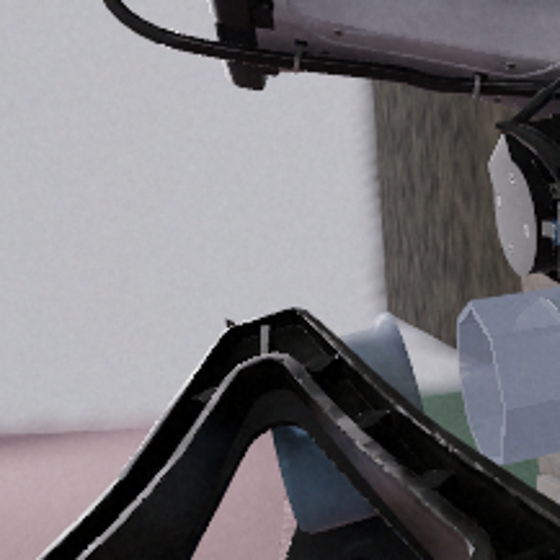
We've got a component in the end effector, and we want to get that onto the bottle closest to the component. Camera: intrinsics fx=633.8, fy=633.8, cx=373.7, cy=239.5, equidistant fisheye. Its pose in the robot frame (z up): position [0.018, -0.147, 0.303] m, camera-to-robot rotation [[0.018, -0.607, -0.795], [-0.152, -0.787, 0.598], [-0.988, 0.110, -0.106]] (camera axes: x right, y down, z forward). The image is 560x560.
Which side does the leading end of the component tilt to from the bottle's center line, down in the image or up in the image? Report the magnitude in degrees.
up, 5.4°
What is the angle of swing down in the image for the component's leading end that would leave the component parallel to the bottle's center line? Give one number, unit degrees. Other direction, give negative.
5.4
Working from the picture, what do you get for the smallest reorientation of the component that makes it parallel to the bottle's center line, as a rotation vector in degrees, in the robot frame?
[-5, 3, 0]
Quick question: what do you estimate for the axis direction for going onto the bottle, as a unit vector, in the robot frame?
[0.00, 0.00, -1.00]
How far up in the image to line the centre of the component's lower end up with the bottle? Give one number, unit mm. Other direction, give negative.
2.2
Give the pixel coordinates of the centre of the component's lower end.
[409, 410]
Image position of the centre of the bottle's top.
[477, 385]
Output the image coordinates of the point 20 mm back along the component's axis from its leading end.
[289, 437]
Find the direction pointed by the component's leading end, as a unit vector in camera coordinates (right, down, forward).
[0.97, -0.20, 0.12]
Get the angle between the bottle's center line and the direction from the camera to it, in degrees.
76.3°
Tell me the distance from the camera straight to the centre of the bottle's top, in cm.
10.5 cm
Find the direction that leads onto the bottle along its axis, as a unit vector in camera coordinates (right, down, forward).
[0.99, -0.11, 0.11]
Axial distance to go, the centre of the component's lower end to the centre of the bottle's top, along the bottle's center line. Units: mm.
11.4 mm
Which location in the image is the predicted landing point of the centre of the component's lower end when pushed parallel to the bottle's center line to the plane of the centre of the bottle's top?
[476, 399]
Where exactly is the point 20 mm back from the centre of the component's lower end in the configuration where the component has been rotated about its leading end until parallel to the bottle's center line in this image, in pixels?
[287, 425]
